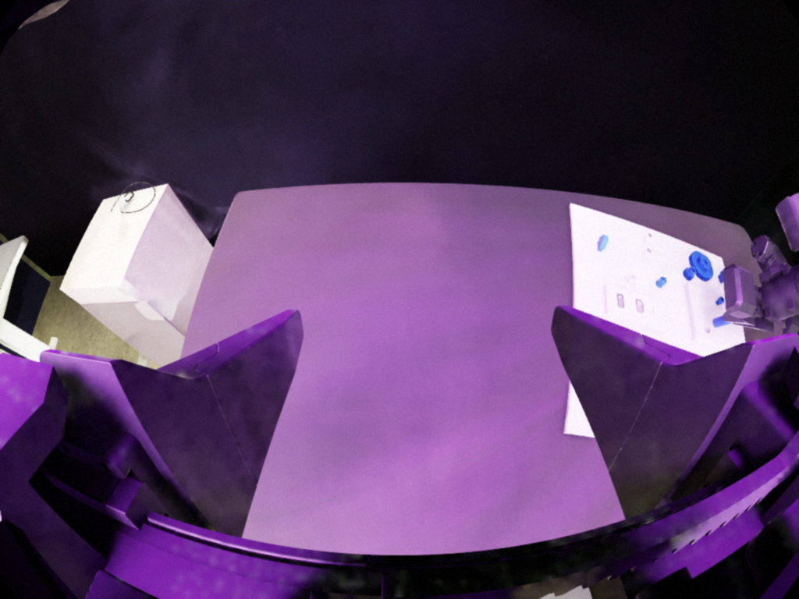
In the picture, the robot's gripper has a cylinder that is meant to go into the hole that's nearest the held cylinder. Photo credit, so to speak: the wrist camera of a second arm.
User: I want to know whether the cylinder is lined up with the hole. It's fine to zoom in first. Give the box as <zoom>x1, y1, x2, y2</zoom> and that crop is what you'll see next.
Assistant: <zoom>670, 280, 770, 380</zoom>
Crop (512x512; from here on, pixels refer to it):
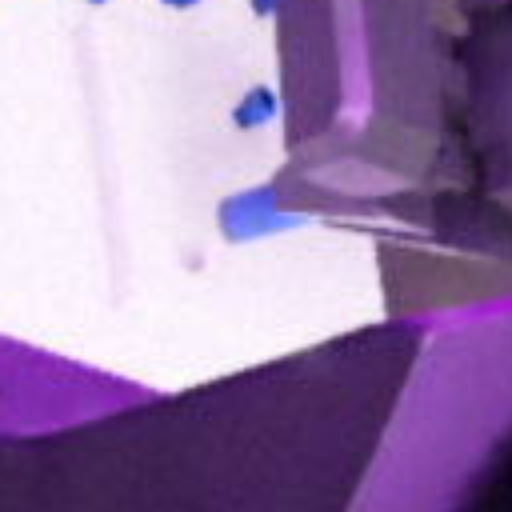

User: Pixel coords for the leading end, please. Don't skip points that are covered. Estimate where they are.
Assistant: (231, 220)

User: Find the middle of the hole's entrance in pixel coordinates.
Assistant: (189, 247)

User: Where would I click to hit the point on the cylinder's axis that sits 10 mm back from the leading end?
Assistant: (252, 214)

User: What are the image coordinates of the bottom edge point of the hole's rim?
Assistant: (200, 270)

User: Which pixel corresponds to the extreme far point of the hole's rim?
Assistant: (201, 239)

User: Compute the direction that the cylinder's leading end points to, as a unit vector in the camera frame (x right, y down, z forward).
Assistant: [0.07, 0.24, 0.97]

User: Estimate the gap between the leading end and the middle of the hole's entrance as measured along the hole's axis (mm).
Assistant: 22

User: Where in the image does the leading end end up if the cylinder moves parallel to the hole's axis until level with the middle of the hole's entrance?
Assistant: (186, 250)

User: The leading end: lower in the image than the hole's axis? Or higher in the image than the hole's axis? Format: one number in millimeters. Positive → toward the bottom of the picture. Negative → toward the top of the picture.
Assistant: 0

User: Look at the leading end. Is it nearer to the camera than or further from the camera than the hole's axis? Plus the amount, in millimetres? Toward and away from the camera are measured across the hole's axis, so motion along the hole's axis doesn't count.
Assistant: Can't tell exactly from this view: somewhere between 10 mm nearer and 0 mm. I'd look again from closer, or from another side.

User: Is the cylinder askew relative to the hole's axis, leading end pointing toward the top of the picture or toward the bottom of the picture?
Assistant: Up
